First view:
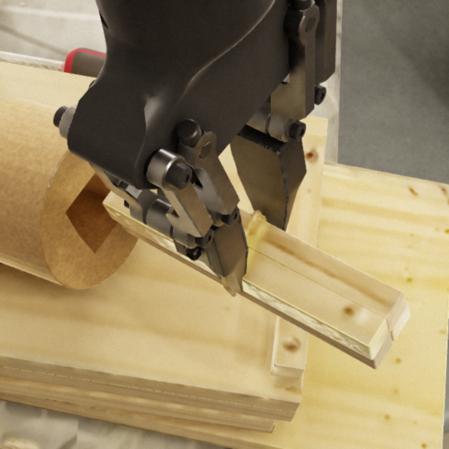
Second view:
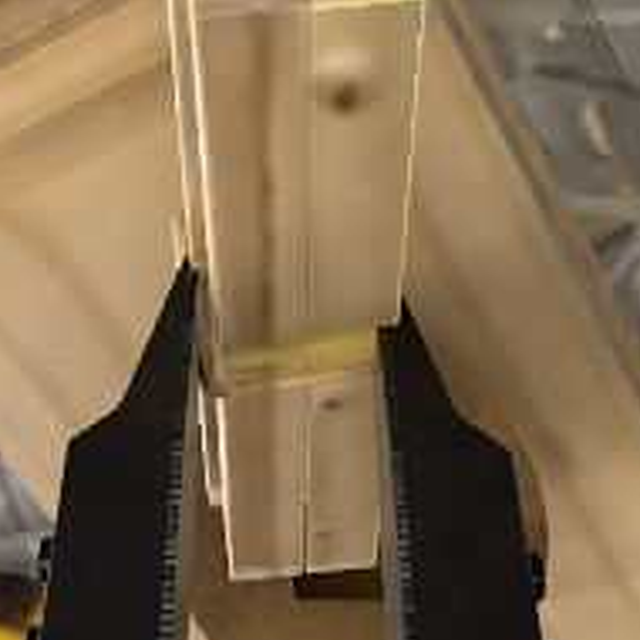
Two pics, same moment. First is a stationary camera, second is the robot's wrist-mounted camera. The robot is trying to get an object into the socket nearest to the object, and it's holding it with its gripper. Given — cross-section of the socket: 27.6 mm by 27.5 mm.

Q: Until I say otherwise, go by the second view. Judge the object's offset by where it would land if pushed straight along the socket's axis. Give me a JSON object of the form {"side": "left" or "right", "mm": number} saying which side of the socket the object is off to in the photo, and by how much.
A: {"side": "left", "mm": 10.8}
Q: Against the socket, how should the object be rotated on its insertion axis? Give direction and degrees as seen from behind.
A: Clockwise 8°
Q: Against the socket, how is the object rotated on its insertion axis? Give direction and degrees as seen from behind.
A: Anticlockwise 8°
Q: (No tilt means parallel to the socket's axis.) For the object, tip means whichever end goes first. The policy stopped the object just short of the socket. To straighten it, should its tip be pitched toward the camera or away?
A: Its tip should be pitched away from the camera.
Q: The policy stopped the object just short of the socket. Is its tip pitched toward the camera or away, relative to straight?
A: Its tip is pitched toward the camera.
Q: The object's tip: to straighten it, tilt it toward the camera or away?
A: Away, by 10°.
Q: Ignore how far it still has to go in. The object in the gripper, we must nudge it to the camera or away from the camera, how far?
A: To the camera, 1.7 mm.
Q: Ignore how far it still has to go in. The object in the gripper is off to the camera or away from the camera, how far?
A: Away from the camera, 1.7 mm.
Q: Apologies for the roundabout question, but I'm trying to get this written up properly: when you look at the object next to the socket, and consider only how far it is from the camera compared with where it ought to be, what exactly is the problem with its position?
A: It's too far from the camera
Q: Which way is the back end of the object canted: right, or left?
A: It's canted right.
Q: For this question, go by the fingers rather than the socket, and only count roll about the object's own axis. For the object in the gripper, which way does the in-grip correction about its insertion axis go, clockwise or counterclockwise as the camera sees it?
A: clockwise
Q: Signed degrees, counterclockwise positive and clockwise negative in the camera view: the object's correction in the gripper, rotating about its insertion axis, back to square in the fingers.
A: -8°
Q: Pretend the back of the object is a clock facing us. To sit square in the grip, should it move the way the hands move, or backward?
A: It should move the way the hands move, 8°.
